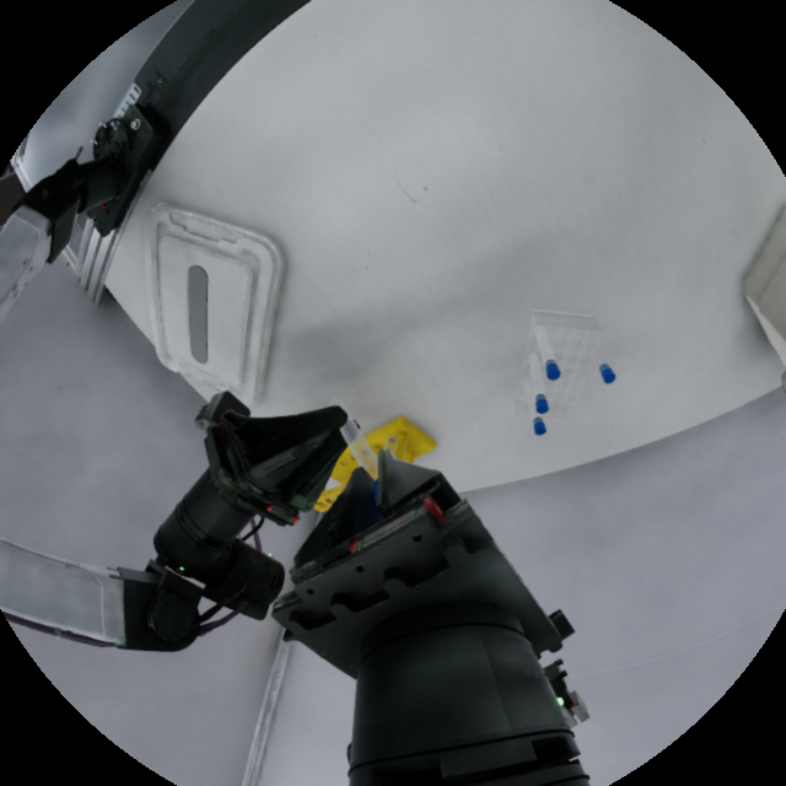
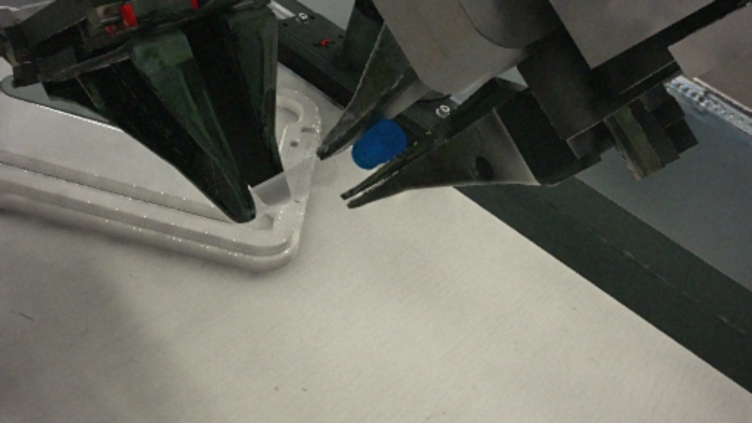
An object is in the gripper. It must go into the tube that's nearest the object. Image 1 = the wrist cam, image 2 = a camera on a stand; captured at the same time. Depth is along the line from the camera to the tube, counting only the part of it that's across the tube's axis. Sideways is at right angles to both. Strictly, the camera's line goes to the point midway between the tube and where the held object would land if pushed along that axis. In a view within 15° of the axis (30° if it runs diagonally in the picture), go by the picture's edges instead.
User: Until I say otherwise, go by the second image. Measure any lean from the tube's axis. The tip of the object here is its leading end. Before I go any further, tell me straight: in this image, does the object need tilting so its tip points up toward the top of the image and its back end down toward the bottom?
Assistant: Yes

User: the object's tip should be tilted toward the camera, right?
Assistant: no

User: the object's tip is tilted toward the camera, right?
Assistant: yes

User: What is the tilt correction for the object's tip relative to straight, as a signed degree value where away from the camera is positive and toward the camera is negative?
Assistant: +5.6°

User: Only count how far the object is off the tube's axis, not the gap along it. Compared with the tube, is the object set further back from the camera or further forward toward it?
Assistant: Further back

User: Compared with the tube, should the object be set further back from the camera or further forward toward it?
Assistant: Further forward
